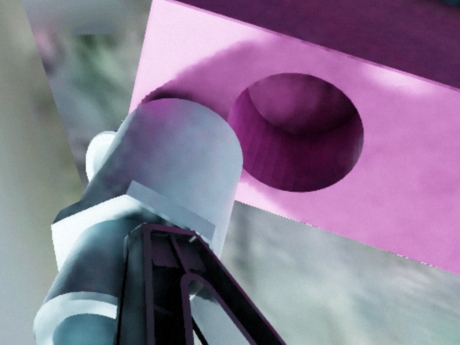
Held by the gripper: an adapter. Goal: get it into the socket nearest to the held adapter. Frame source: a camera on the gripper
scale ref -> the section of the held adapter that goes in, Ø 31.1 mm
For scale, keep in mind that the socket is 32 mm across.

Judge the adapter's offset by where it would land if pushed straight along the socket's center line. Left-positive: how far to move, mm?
-24.1 mm
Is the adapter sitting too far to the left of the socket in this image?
Yes
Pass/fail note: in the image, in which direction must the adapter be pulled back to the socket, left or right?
Right
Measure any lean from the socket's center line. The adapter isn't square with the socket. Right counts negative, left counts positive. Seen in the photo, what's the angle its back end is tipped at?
-3°
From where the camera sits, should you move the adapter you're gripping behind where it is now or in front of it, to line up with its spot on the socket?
In front
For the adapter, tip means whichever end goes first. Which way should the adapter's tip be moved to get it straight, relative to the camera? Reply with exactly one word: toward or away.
away
